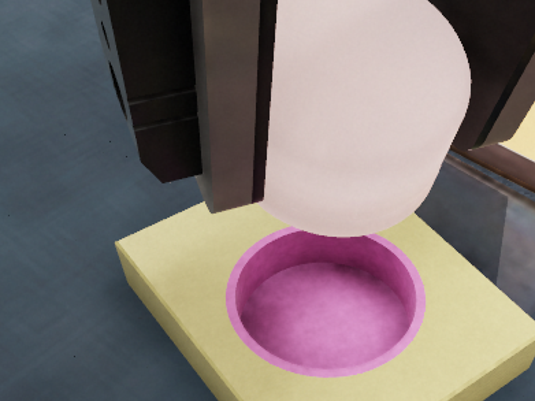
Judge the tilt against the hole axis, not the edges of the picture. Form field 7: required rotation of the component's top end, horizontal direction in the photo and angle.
Left, 7°
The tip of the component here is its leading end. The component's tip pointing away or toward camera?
away
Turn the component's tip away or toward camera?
toward
